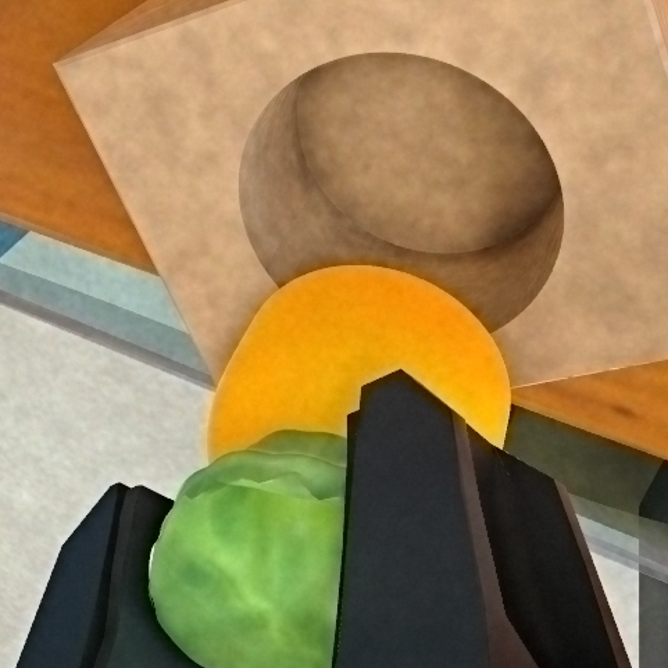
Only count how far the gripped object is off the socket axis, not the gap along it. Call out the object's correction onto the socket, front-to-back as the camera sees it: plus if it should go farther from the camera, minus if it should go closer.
-25.1 mm
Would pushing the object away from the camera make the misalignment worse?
Yes
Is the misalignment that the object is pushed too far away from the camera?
Yes
